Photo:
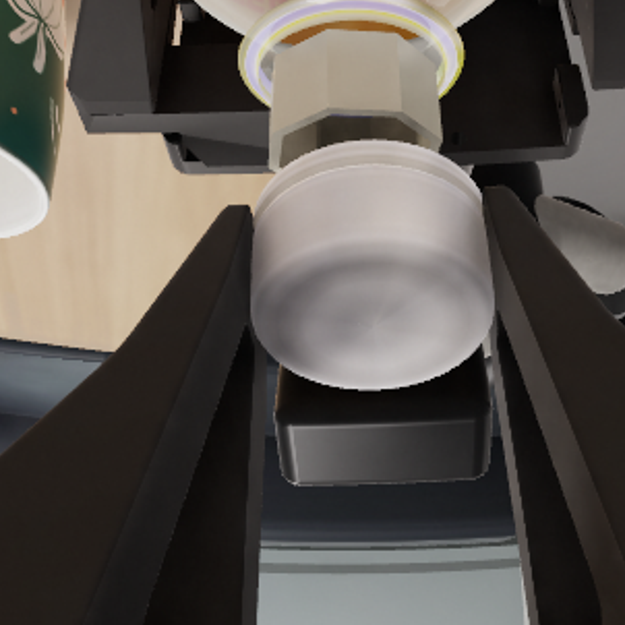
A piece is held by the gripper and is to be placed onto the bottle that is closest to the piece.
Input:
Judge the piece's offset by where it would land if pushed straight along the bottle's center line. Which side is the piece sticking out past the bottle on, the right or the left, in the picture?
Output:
right
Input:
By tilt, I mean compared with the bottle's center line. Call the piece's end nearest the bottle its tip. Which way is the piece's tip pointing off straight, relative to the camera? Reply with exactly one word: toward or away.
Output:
away
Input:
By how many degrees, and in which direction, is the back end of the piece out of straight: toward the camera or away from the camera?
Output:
18°, toward the camera
